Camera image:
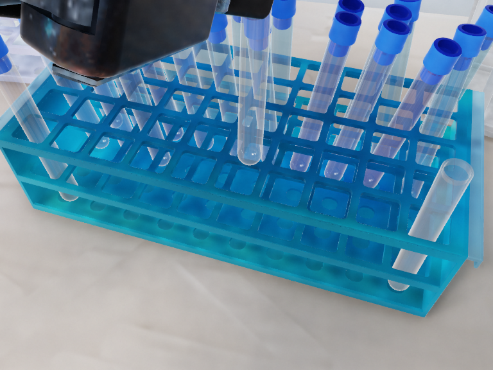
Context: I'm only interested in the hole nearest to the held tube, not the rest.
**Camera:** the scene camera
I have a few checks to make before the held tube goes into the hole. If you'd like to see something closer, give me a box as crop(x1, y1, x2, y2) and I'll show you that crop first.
crop(170, 70, 300, 200)
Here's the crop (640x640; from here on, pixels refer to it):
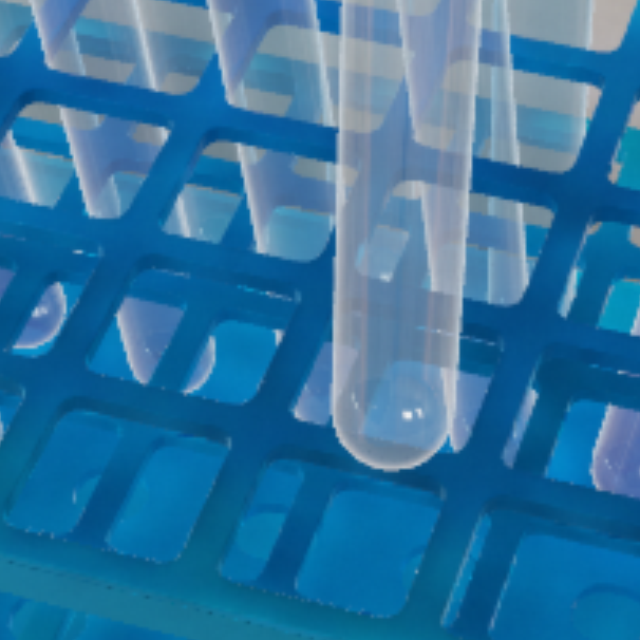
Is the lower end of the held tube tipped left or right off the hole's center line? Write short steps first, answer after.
Lower end at x=390, y=457
30 mm back along its center line: x=403, y=189
If it were straight, that would be at x=389, y=230
The difference has a component of 15.1 px right
At about 11.35 px/mm, that's 15.1 / 11.35 = 1.3 mm
Its upper end leans asin(1.3 / 30) = 2° that way, so its lower end points left
Answer: Left
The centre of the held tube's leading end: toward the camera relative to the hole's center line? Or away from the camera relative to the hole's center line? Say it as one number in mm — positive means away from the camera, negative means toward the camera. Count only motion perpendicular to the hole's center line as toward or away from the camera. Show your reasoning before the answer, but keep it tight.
Lower end at x=390, y=457, hole at x=333, y=527
Gap along the axis ≈ 5.9 mm
Pushed straight in, it lands at x=390, y=496
Its miss has a component of 29.9 px away from the camera
Scale that way ≈ 7.78 px/mm
Offset = 29.9 / 7.78 = 3.8 mm
Answer: 3.8
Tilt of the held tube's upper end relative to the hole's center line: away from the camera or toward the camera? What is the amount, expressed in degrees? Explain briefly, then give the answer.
If it were straight, the held tube would be seen about 41° from end-on
It's seen about 53° from end-on
Its upper end leans 53 - 41 = 12° away from the camera, so its lower end points toward the camera
Answer: 12 deg away
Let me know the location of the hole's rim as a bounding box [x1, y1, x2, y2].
[210, 439, 451, 621]
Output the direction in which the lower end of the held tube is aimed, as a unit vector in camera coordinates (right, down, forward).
[-0.03, 0.76, 0.64]
